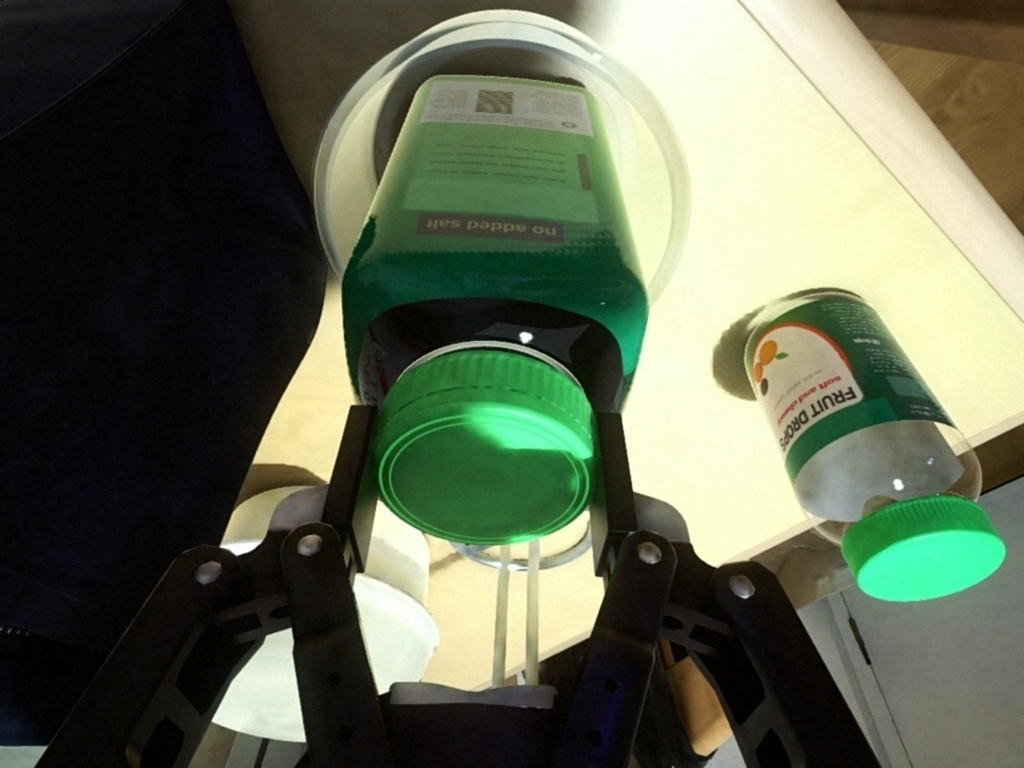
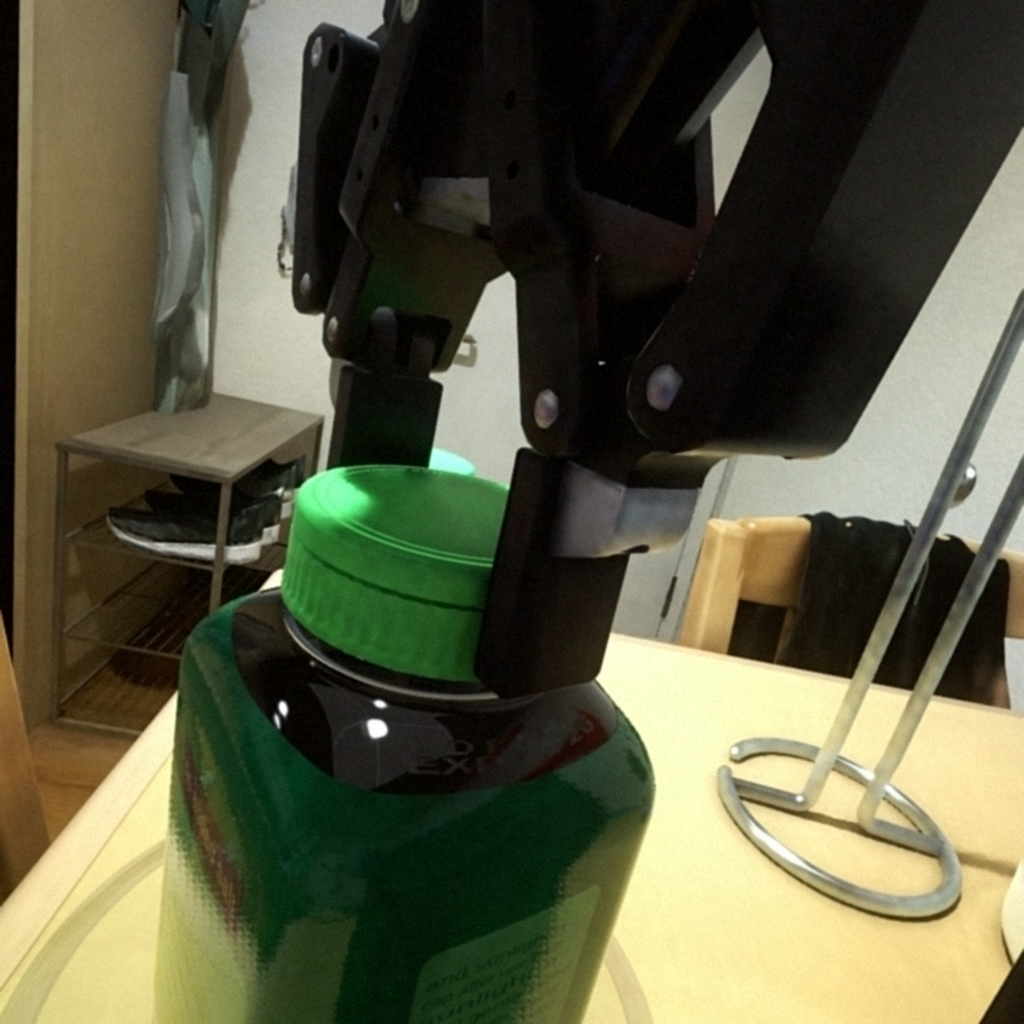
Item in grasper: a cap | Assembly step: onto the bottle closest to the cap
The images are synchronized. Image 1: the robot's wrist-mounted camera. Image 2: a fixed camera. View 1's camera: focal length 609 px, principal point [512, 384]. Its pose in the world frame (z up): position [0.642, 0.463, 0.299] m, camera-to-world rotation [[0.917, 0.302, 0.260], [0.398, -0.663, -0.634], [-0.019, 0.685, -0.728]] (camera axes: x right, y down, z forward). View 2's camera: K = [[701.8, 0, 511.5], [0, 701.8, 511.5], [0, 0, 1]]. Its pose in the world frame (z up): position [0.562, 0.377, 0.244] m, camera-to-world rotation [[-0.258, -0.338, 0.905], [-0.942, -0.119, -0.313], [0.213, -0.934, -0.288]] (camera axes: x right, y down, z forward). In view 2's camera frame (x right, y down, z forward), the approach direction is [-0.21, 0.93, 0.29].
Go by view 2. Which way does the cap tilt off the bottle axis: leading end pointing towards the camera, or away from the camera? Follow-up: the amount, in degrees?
0°
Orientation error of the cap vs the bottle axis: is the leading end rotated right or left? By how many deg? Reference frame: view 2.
0°
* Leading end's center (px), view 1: [487, 431]
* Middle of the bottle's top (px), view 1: [488, 424]
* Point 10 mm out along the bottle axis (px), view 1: [486, 452]
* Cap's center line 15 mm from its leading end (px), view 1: [484, 475]
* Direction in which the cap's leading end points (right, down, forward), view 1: [0.02, -0.69, 0.73]
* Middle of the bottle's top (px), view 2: [431, 606]
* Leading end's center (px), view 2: [438, 598]
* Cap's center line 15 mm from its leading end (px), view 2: [452, 527]
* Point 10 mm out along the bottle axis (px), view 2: [441, 559]
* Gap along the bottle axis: 2 mm
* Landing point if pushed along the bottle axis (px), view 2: [436, 606]
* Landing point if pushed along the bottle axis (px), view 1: [488, 427]
